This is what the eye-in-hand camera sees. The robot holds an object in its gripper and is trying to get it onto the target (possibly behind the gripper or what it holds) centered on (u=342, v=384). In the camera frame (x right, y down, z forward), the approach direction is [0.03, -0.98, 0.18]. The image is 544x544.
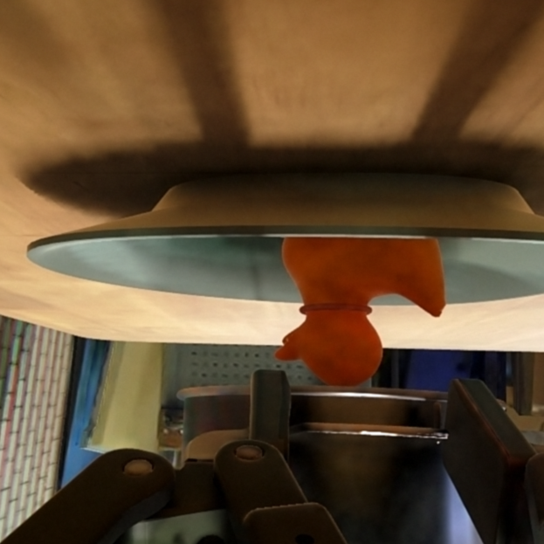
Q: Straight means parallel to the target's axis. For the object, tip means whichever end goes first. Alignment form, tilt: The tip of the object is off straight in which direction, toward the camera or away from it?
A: The tip is off straight by 3.9° away from the camera.
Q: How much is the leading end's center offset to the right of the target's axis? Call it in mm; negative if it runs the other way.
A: -1.8
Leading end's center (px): x=336, y=398
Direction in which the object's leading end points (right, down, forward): [0.04, -0.97, 0.24]
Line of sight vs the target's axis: 89.0°
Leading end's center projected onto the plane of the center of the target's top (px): x=336, y=384
